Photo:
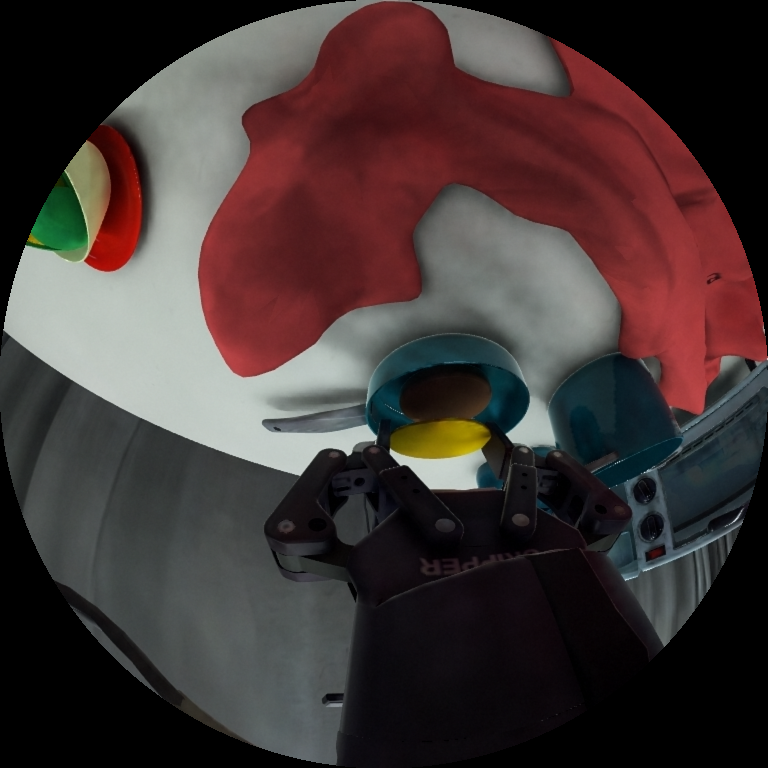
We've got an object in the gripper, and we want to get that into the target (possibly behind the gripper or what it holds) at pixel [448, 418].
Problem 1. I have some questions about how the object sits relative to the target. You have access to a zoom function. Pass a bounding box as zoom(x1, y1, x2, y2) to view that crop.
zoom(240, 280, 530, 570)
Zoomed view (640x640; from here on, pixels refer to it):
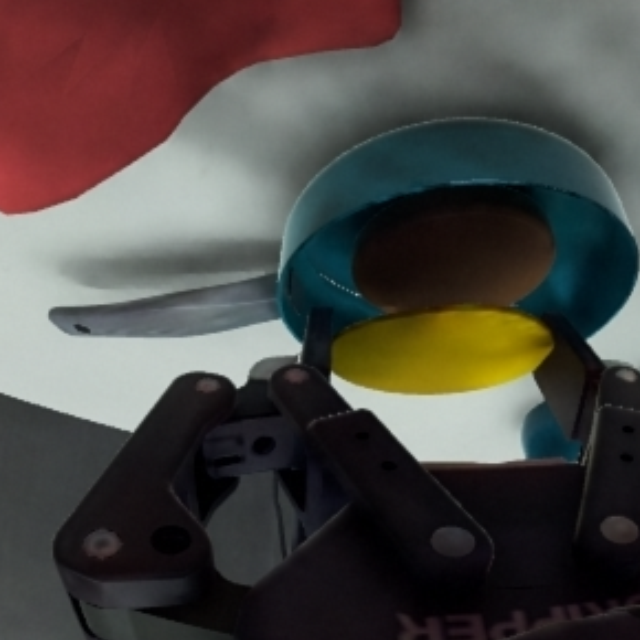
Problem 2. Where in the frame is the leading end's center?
(439, 352)
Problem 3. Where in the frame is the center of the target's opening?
(460, 306)
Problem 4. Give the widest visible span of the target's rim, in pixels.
355 px
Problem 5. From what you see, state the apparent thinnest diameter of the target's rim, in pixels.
189 px
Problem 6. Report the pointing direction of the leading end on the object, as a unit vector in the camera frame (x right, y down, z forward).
[0.04, -0.83, 0.55]
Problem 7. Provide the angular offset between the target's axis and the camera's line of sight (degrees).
60 deg
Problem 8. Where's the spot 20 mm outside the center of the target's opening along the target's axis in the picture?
(466, 365)
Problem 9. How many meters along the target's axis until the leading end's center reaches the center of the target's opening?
0.0172 m
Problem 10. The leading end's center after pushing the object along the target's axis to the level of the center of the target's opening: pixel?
(434, 301)
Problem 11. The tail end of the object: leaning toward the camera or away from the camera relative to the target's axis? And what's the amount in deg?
away, 4 deg
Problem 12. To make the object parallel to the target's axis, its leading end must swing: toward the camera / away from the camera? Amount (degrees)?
away, 4 deg
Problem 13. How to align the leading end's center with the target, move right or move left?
right
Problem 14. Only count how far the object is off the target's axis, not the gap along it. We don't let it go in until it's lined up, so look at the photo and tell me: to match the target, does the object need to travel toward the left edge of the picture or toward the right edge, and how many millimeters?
Toward the right edge, 7.5 mm
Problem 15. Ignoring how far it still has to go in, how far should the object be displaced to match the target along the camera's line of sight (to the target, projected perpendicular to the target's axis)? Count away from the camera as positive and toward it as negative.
+4.6 mm
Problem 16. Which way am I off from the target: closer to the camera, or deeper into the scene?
Closer to the camera.
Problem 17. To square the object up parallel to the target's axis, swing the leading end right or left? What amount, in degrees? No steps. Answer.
left, 2 deg
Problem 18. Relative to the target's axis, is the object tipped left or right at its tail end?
left
